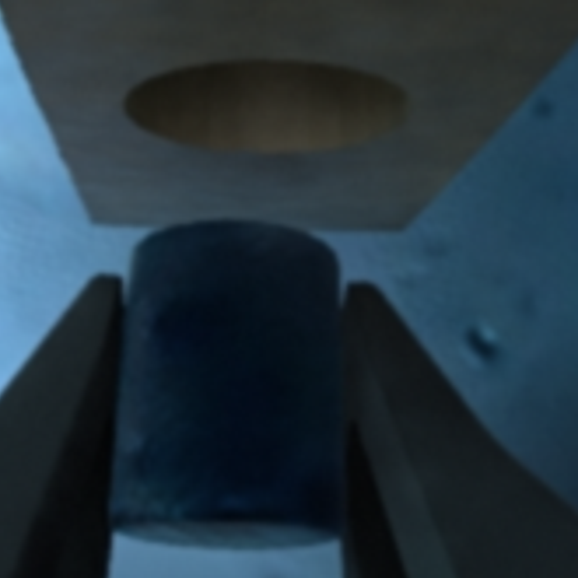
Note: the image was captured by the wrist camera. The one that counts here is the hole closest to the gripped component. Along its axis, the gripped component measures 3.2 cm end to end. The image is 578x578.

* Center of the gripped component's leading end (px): (234, 261)
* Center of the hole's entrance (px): (268, 113)
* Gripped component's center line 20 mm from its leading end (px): (229, 431)
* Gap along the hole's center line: 11.5 mm
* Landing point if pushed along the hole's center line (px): (236, 165)

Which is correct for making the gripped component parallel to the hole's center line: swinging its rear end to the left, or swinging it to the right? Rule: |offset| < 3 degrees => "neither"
neither

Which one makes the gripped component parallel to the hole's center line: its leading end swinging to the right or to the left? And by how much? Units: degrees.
1 degree left

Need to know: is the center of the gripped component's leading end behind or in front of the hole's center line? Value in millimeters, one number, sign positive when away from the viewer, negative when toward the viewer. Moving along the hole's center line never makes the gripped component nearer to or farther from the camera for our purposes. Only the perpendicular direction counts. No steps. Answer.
19.6

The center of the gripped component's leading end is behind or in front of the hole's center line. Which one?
Behind

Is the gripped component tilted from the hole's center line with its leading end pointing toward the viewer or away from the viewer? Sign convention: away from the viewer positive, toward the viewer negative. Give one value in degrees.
13

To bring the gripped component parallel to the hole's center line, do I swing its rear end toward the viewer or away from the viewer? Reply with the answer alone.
Away
